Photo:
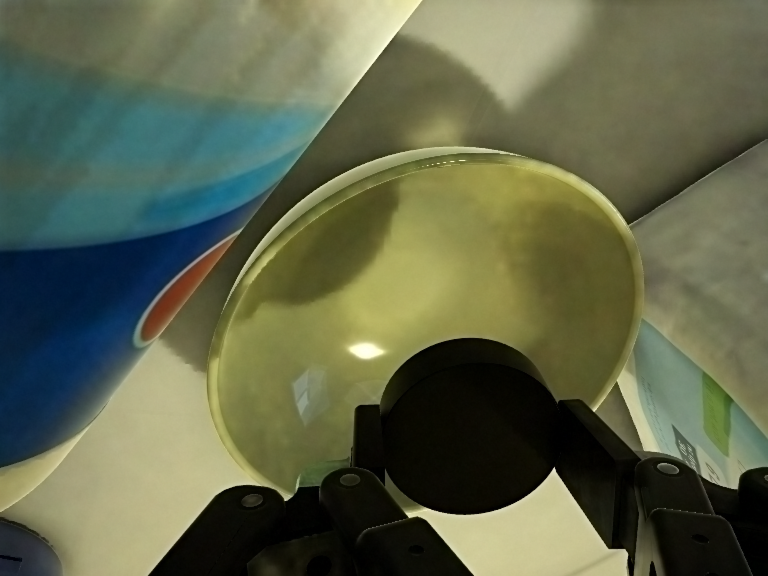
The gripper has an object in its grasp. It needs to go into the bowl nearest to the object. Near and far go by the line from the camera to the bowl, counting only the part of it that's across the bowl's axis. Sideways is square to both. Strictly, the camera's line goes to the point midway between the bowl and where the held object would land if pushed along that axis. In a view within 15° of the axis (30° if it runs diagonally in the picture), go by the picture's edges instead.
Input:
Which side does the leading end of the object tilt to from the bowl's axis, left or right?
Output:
right

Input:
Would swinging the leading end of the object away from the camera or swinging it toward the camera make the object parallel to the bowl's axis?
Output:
toward

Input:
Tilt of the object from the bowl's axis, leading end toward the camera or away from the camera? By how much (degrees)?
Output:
away, 15 degrees
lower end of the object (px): (463, 413)
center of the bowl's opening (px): (440, 370)
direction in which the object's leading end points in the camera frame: [-0.04, -0.39, 0.92]
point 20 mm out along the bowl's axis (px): (462, 415)
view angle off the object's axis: 36 degrees
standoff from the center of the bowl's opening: 19.9 mm
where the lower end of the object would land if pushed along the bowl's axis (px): (441, 367)
